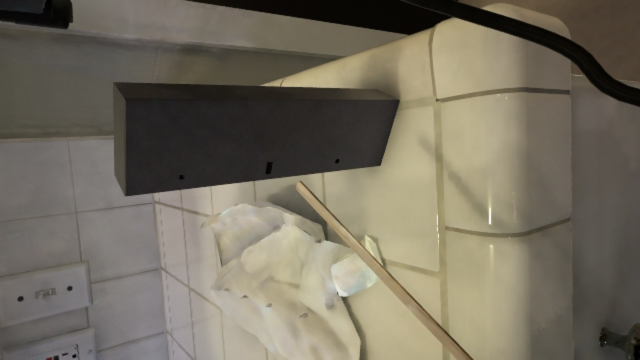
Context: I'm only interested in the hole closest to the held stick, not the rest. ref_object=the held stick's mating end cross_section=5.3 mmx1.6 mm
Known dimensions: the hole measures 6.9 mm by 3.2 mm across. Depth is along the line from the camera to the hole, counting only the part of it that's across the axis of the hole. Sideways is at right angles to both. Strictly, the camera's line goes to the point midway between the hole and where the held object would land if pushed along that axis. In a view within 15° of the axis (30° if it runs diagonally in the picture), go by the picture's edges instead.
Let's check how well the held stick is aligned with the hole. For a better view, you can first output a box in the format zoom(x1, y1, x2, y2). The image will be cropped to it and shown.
zoom(230, 120, 360, 250)
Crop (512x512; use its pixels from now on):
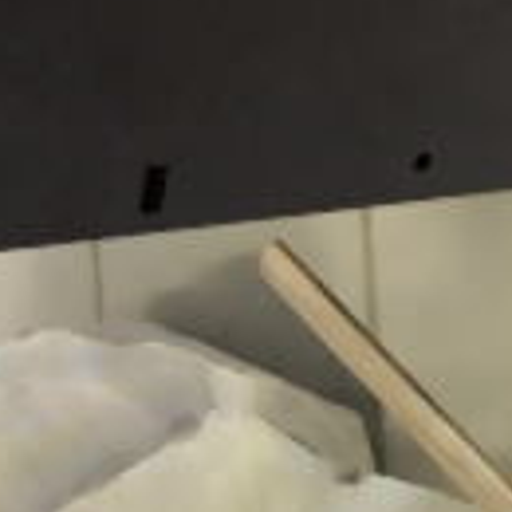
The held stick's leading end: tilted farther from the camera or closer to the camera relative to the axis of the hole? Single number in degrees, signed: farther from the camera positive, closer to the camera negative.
-20
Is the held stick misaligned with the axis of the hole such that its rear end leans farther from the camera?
yes
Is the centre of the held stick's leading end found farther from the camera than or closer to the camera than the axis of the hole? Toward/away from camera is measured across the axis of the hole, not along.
closer
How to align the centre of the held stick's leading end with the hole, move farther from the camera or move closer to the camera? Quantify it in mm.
farther, 3 mm
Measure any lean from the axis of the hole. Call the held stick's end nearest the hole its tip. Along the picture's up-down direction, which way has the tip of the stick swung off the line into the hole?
Upward
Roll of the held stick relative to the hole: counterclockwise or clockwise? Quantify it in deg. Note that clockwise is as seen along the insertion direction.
Hard to tell from this view: somewhere between 15° clockwise and 14° counterclockwise. I'd look again from closer, or from another side.
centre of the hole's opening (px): (153, 189)
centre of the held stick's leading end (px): (267, 253)
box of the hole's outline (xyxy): [139, 165, 167, 213]
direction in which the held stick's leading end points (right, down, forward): [-0.65, -0.65, 0.40]
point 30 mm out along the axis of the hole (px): (276, 307)
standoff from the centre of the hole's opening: 26 mm
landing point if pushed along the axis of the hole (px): (159, 153)
